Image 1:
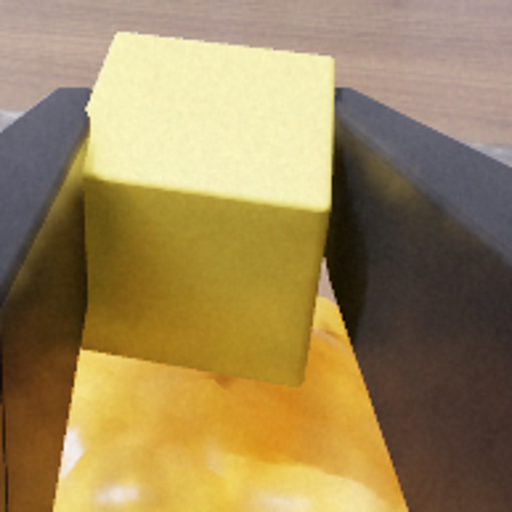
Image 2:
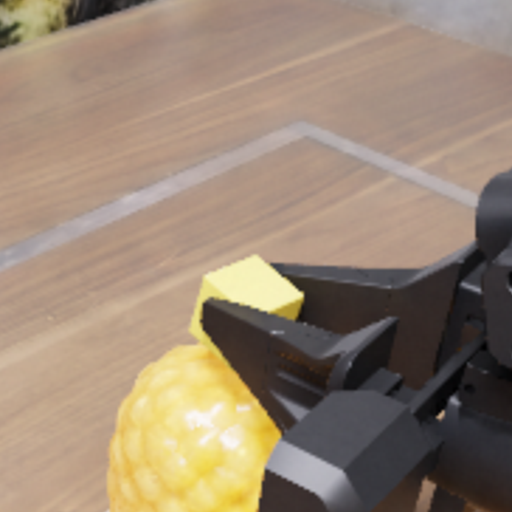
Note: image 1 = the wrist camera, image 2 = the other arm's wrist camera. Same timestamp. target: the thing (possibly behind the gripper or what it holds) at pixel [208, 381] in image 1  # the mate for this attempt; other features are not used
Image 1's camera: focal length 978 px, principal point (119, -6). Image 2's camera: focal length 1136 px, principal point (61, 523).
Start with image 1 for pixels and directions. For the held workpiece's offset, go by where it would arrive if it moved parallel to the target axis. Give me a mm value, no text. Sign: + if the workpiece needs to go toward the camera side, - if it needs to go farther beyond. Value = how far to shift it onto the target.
3

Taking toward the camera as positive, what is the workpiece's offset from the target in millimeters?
-3 mm

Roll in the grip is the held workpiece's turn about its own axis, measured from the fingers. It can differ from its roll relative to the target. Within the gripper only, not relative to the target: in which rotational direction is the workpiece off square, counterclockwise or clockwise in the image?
Clockwise

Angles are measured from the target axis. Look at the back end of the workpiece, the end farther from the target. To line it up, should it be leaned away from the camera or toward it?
Away

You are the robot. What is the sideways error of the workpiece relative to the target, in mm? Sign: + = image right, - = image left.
-2 mm

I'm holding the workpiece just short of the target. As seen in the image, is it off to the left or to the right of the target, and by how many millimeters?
To the left, 2 mm

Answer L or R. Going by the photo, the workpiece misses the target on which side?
L
